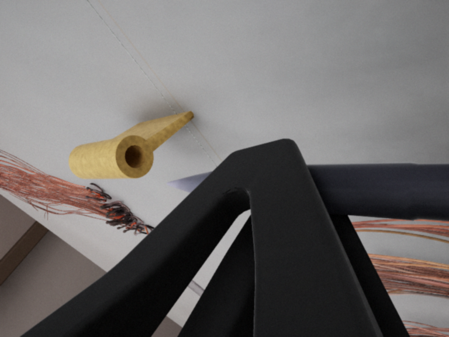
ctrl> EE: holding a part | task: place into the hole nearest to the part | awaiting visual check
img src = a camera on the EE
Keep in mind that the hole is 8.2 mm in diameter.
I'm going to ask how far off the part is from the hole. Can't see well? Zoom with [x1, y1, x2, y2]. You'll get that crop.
[30, 100, 210, 280]
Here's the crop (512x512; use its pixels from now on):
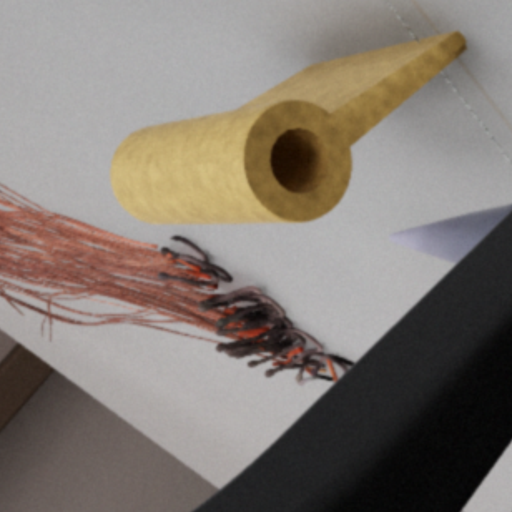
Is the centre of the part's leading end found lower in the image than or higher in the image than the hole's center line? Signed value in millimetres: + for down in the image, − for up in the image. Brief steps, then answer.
Leading end at (391, 237), hole at (300, 160)
Gap along the axis ≈ 31.1 mm
Pushed straight in, it lands at (237, 236)
Its miss has a component of 72.5 px down in the image
Scale that way ≈ 8.14 px/mm
Offset = 72.5 / 8.14 = 8.9 mm
Answer: +8.9
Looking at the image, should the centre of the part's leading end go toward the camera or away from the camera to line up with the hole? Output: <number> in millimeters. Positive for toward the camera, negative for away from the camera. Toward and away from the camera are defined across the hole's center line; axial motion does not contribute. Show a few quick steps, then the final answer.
Leading end at (391, 237), hole at (300, 160)
Gap along the axis ≈ 31.1 mm
Pushed straight in, it lands at (237, 236)
Its miss has a component of 67.0 px toward the camera
Scale that way ≈ 7.44 px/mm
Offset = 67.0 / 7.44 = 9.0 mm
Answer: -9.0
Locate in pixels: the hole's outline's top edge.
(298, 127)
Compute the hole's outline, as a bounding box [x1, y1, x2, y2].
[270, 127, 329, 194]
